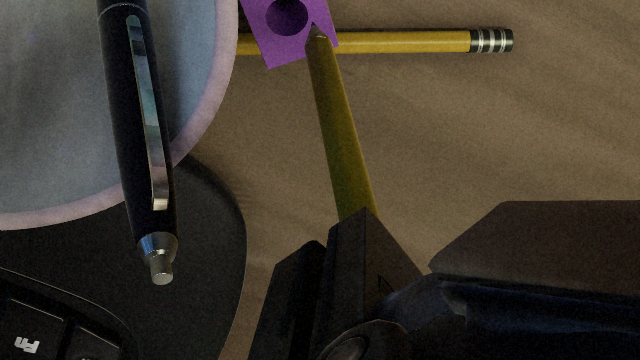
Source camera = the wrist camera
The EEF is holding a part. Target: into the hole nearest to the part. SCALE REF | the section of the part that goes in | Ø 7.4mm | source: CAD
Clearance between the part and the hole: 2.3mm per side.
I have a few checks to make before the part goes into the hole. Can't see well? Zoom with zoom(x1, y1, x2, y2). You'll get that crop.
zoom(220, 0, 370, 150)
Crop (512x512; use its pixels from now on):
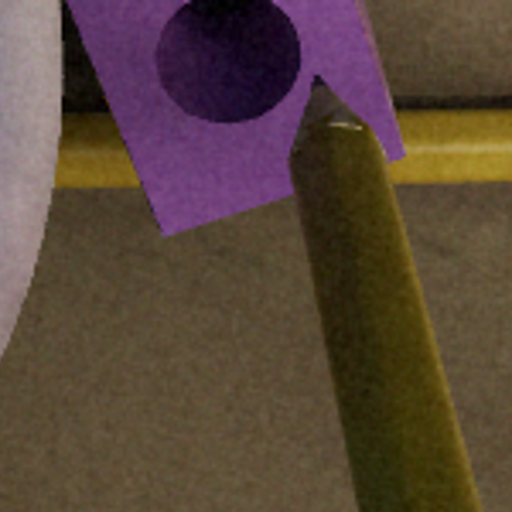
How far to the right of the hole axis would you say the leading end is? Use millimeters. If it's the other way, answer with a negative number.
6.7
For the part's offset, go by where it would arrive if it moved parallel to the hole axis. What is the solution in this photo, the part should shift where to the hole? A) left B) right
A
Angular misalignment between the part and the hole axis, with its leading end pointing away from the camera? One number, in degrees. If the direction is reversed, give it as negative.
4
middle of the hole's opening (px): [228, 57]
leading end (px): [317, 77]
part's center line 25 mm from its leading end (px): [349, 214]
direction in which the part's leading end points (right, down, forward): [-0.10, -0.57, 0.82]
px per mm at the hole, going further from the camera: 11.2
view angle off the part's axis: 23°
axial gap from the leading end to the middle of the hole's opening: 5.7 mm
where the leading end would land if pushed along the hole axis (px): [309, 45]
